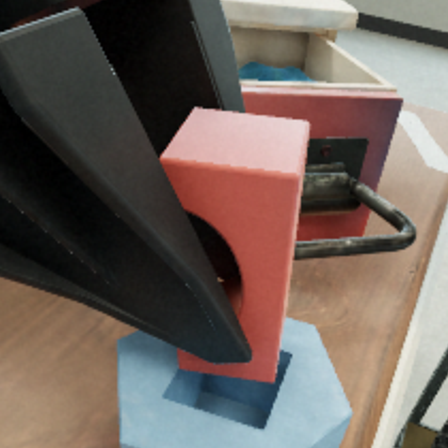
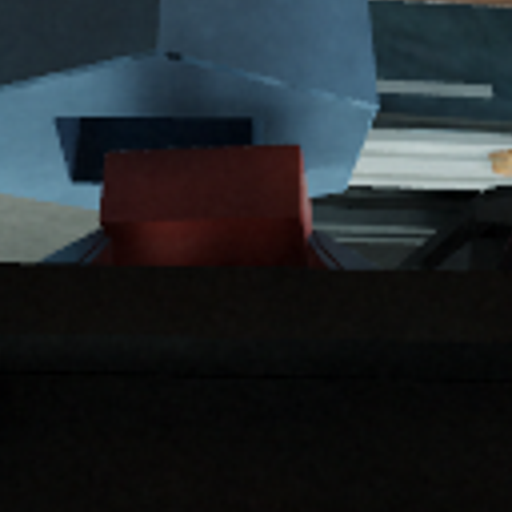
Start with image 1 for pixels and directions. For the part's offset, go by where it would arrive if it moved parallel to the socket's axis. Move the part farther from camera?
No
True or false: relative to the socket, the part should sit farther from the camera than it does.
False
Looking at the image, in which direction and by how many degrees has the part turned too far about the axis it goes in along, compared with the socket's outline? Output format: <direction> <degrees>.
counterclockwise 8.9
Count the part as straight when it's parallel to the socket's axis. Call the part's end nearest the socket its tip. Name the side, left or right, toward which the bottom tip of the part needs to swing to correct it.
left
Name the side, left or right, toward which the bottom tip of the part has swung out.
right
